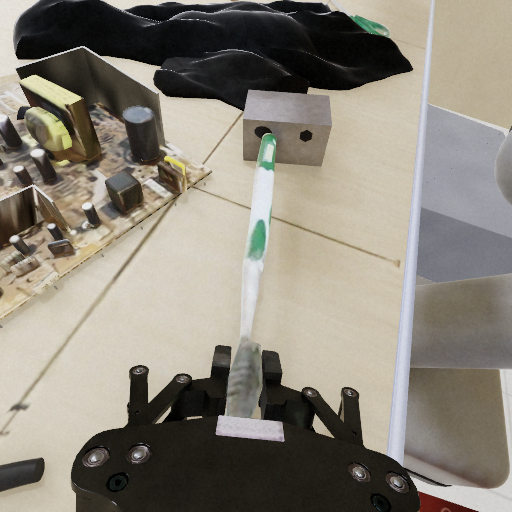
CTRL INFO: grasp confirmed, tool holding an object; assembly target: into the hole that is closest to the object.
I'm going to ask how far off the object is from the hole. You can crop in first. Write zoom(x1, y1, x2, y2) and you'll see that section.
zoom(220, 90, 320, 190)
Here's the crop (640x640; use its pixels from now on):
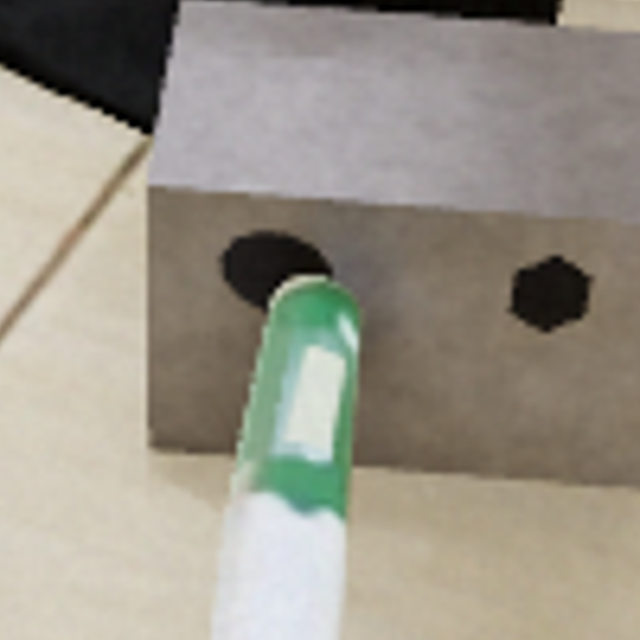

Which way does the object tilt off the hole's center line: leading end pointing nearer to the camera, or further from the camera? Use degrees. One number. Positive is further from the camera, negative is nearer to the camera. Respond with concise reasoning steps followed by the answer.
If it were straight, the object would be seen about 34° from end-on
It's seen about 36° from end-on
Its back end leans 36 - 34 = 2° further from the camera, so its leading end points nearer to the camera
So: -2

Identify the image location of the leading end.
(317, 309)

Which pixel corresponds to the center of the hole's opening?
(277, 273)

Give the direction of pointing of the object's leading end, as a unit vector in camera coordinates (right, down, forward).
[0.10, -0.83, 0.55]

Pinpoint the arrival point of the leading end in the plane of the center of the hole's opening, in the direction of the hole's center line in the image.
(318, 293)

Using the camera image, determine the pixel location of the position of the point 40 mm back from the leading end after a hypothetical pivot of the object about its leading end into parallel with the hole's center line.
(294, 532)

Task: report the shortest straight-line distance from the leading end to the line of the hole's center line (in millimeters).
5.6 mm
